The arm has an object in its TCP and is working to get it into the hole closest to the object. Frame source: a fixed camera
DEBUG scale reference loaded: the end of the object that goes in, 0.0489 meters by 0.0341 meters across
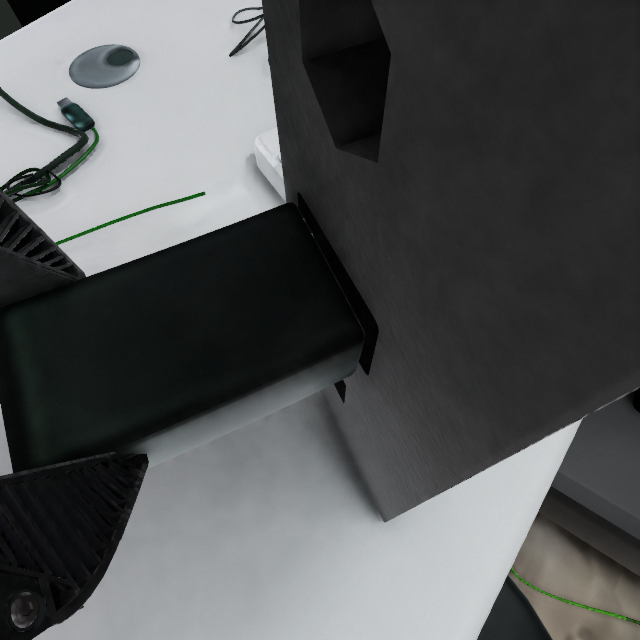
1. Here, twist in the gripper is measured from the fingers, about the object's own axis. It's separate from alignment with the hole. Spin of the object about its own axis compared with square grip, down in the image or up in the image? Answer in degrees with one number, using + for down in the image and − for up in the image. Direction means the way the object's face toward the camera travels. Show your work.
Across its leading end, its midline runs from [297, 231] to [363, 355]
Square in the fingers, that would run from [297, 225] to [362, 358]
So it's rolled about 8° up in the image
So: -8
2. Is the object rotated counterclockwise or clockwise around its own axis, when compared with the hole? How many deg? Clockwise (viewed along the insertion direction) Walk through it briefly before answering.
Across its leading end, its midline runs from [297, 231] to [363, 355]
Matched to the hole, that would run from [298, 235] to [364, 353]
So it's rolled about 5° clockwise
So: 5 degrees clockwise
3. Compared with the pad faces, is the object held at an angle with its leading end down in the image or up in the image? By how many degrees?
0 degrees
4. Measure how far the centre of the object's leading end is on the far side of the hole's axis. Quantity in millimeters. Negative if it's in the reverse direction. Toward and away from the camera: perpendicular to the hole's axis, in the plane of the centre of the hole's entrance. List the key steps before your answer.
Leading end at [328, 289], hole at [333, 286]
Gap along the axis ≈ 1.1 mm
Pushed straight in, it lands at [331, 288]
Its miss has a component of 2.3 px farther from the camera
Scale that way ≈ 0.77 px/mm
Offset = 2.3 / 0.77 = 3.0 mm
So: 3.0
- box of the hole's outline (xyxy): [296, 187, 379, 379]
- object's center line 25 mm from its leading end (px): [253, 320]
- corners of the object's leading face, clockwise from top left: [295, 198], [370, 334], [358, 371], [299, 257]
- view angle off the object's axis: 77 degrees
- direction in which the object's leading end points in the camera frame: [0.91, -0.38, 0.18]
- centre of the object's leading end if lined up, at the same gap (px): [330, 288]
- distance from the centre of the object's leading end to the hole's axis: 3.0 mm
